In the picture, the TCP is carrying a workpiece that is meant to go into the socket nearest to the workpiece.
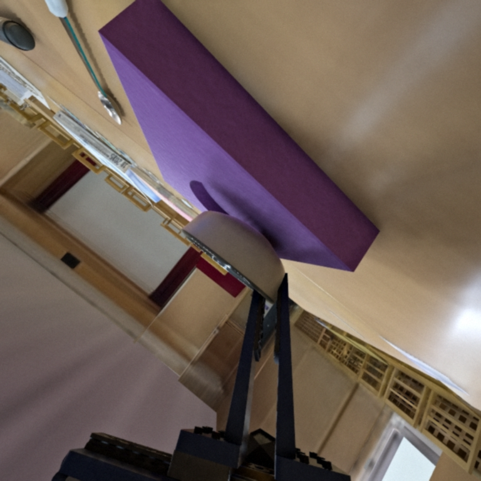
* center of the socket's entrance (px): (227, 216)
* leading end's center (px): (250, 234)
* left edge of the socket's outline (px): (188, 185)
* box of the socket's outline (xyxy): [189, 180, 267, 246]
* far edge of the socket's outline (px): (224, 225)
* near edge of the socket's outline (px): (233, 202)
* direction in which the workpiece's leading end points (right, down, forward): [0.61, -0.77, 0.19]
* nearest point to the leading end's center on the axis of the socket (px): (226, 218)
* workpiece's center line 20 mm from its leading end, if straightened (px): (235, 253)
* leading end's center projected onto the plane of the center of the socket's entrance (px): (251, 233)
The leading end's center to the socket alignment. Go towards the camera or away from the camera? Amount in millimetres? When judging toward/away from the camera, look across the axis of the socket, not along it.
Unclear from this view: somewhere between 0 mm and 17 mm away. A closer look or another angle would help.
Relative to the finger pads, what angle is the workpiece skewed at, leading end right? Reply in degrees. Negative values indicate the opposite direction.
32
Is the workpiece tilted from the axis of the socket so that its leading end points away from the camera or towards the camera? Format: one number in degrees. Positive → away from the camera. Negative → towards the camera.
1
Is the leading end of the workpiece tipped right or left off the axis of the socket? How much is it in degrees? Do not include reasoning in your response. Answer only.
0 degrees
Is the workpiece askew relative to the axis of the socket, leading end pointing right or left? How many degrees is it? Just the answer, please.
0 degrees
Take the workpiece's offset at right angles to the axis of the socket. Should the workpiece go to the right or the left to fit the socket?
It should go to the left.
